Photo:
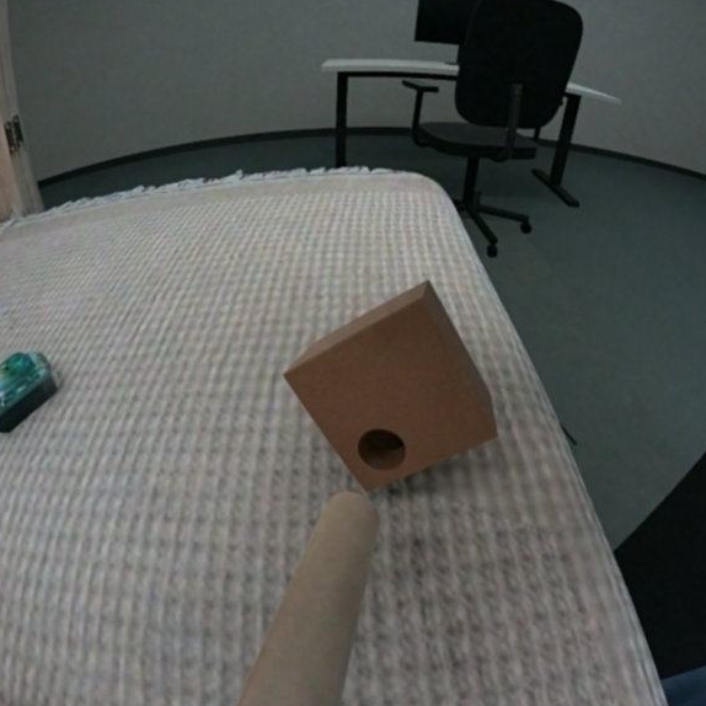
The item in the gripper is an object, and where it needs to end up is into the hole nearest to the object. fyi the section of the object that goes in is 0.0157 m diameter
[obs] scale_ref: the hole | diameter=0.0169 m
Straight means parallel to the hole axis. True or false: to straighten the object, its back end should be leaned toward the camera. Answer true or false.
false
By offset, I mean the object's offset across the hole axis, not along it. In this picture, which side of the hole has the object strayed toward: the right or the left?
It has strayed toward the left.
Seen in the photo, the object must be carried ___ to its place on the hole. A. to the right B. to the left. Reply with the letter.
A
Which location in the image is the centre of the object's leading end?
(353, 512)
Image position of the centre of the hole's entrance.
(381, 450)
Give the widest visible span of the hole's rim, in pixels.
49 px
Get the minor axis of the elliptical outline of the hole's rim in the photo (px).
40 px
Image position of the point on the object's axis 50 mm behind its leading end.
(307, 650)
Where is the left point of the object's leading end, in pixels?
(327, 504)
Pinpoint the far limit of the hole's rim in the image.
(375, 469)
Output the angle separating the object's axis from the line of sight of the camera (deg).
34°
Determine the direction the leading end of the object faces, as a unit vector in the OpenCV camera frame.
[-0.03, -0.25, 0.97]
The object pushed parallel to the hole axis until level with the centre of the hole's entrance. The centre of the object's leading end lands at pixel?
(373, 447)
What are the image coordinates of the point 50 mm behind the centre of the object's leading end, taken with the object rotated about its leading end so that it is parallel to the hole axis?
(309, 671)
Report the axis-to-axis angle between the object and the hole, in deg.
9°
